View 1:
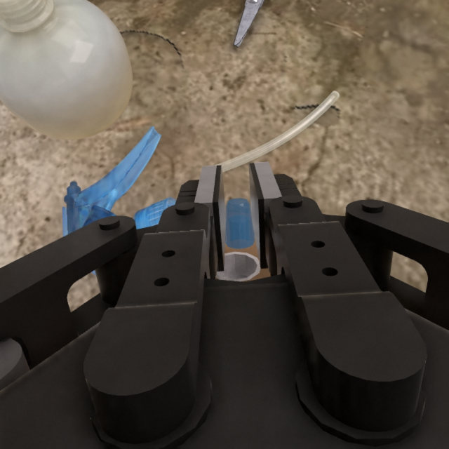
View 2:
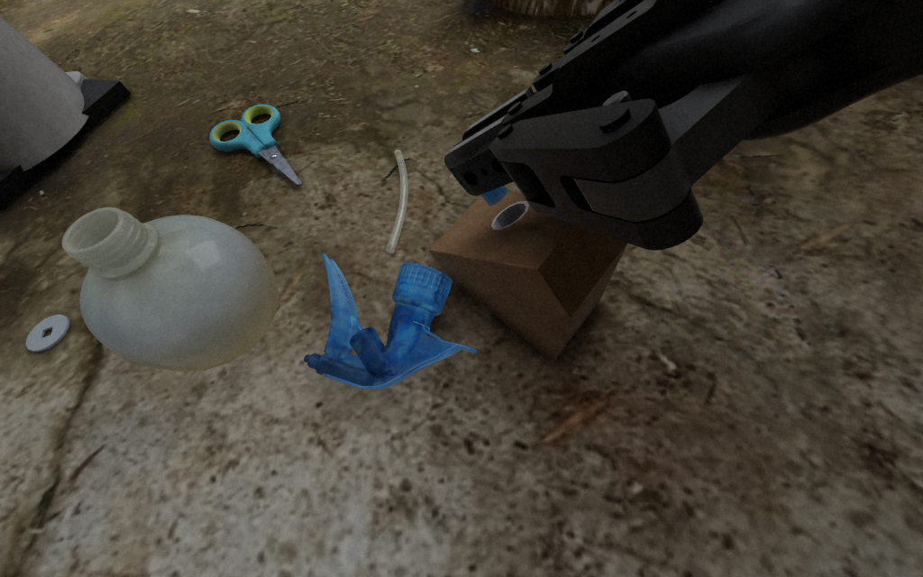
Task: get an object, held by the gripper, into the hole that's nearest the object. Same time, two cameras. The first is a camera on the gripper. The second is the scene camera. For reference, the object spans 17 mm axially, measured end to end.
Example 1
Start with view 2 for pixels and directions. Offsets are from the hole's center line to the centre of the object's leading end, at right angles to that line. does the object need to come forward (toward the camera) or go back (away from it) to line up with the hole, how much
forward, 3.0 mm

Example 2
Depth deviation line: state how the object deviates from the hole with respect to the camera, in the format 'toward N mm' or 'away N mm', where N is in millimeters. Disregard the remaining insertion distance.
away 3.0 mm

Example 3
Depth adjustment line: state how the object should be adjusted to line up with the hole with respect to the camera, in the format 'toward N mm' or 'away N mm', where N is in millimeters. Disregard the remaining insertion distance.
toward 3.0 mm

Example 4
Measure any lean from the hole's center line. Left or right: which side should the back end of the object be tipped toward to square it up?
Right

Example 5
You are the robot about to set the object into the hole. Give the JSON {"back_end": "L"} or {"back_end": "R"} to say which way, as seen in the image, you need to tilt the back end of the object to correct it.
{"back_end": "R"}

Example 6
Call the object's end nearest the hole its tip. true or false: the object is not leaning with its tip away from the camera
true

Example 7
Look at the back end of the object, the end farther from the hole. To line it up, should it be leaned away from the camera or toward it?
Toward it
